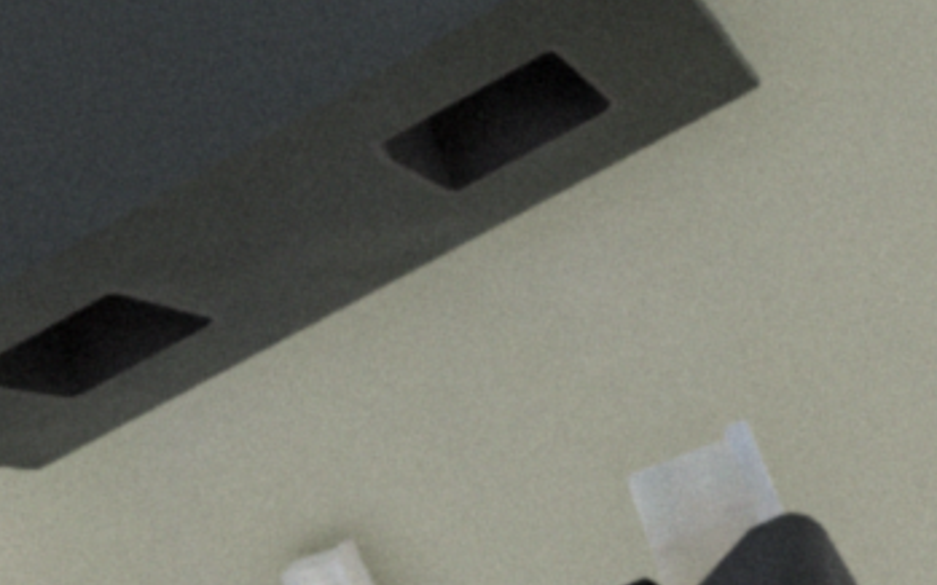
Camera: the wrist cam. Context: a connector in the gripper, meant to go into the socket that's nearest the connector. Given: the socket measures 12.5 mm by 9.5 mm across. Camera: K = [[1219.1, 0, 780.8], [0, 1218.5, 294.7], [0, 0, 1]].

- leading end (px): (685, 451)
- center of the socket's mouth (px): (499, 126)
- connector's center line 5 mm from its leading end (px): (715, 528)
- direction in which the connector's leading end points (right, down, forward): [-0.38, -0.87, 0.33]
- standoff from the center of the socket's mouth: 22.8 mm
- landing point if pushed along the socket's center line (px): (558, 136)
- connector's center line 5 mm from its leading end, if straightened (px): (716, 527)
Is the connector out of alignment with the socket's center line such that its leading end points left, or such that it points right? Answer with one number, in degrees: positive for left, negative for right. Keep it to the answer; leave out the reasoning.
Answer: -1
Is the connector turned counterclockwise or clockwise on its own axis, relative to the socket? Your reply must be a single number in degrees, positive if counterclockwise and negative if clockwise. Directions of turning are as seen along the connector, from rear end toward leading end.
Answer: -19
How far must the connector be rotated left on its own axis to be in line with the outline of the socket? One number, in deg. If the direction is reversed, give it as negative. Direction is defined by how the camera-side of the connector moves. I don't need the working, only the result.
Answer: 19
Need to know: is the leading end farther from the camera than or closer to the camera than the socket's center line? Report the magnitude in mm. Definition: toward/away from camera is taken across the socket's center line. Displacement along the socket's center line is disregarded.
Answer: 3.9 mm farther
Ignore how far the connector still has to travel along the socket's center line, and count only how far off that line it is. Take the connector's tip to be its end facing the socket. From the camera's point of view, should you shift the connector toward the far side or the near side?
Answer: The near side
